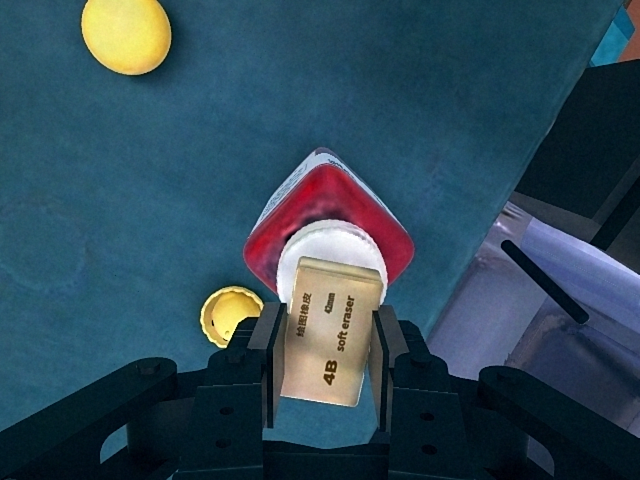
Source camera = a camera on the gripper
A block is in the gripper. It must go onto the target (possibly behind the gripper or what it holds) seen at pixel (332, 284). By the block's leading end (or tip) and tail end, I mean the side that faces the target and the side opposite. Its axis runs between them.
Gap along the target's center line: 13 mm
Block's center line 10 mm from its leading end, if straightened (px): (329, 337)
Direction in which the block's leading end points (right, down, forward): [0.02, -0.24, 0.97]
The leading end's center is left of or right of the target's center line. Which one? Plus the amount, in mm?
Left, 3 mm
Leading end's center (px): (328, 324)
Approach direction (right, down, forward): [-0.01, -0.24, 0.97]
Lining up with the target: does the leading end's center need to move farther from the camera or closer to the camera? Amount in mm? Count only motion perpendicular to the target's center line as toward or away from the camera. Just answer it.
Closer, 9 mm
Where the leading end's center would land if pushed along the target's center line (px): (327, 309)
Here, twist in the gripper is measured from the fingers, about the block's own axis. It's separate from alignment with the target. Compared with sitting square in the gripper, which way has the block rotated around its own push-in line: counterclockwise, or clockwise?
It has rotated clockwise, by 9 degrees.
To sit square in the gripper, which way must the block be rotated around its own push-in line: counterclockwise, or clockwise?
It must be rotated counterclockwise, by 9 degrees.
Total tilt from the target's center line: 2°
